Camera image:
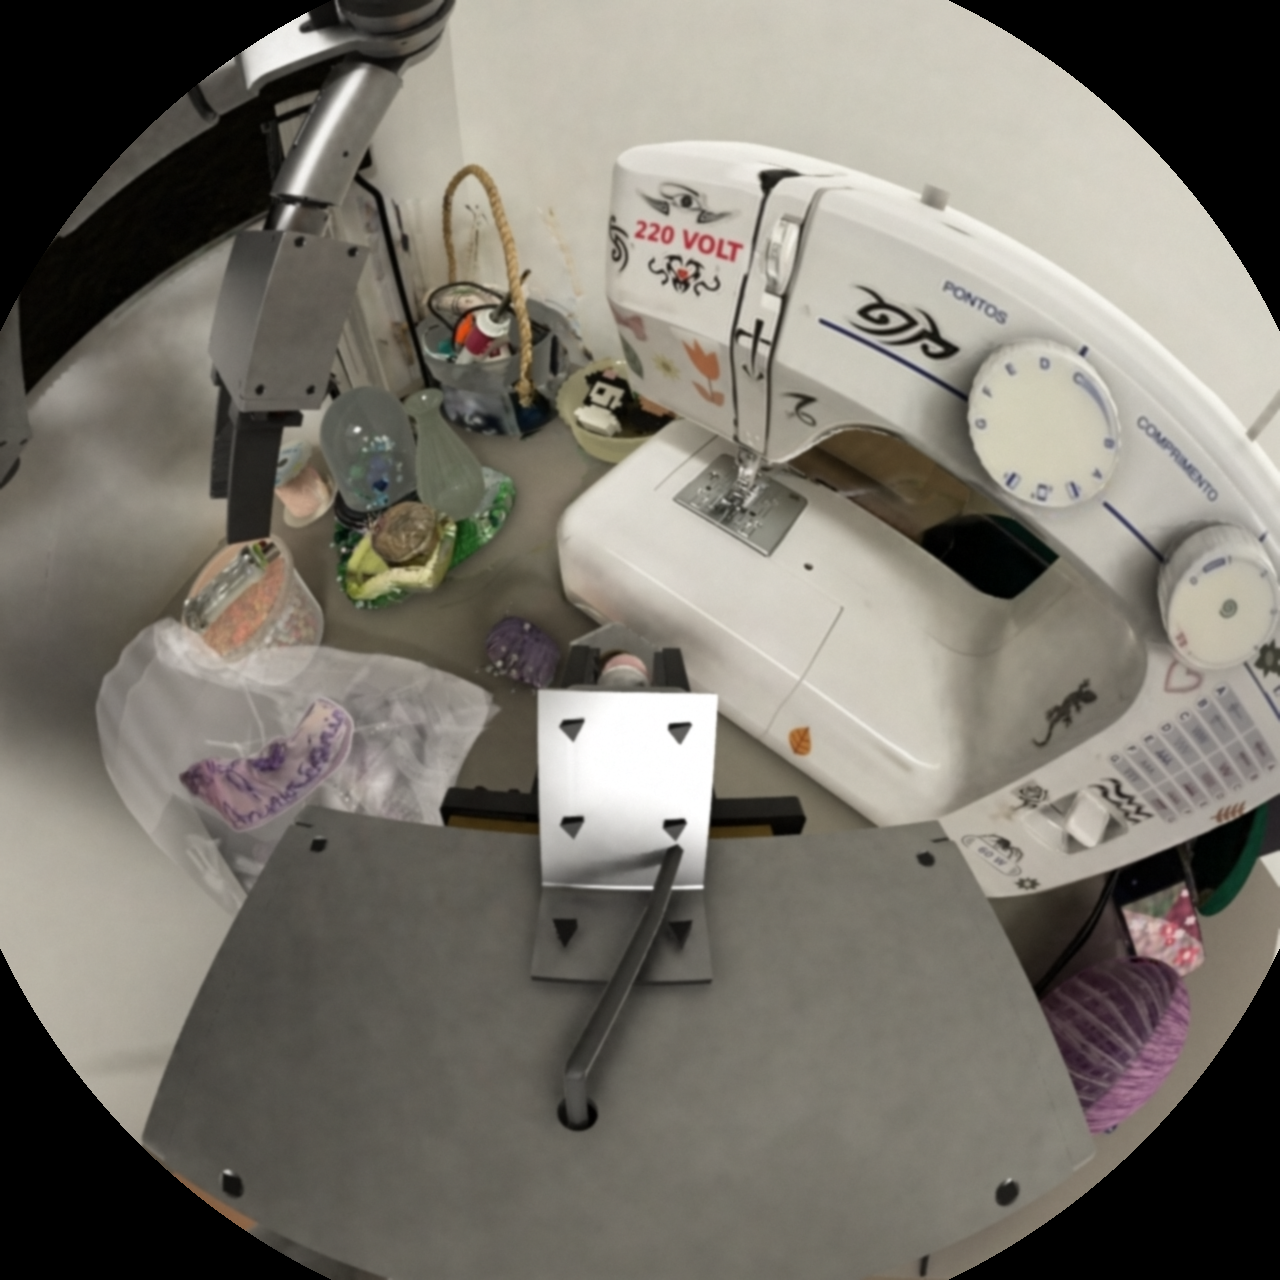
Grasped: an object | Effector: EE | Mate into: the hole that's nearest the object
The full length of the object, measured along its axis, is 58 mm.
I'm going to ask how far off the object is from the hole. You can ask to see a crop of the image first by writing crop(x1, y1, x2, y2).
crop(570, 620, 670, 720)
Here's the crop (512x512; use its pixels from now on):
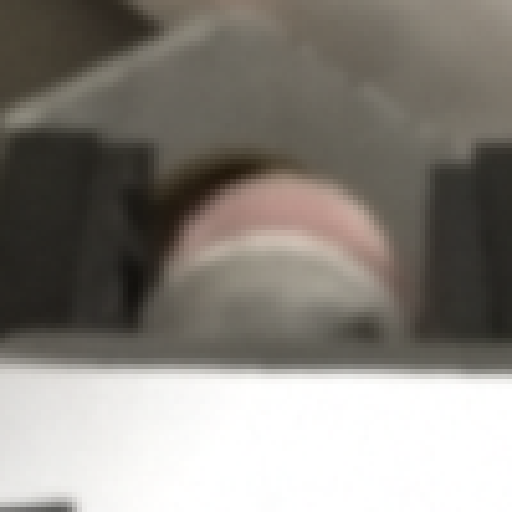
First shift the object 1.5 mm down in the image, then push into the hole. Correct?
Not yet. Swing the object's rear end 8° right, pivoting on its leading end. Then make that move, and push it straight in.
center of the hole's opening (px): [236, 278]
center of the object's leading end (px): [278, 293]
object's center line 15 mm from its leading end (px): [278, 313]
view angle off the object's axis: 6°
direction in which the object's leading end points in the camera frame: [-0.03, -0.04, 1.00]
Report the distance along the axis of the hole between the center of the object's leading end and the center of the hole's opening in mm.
Unclear from nearly end-on: about 16 to 42 mm. A side view would help.
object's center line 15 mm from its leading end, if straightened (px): [304, 312]
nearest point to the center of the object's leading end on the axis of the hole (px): [277, 310]
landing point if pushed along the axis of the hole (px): [237, 263]
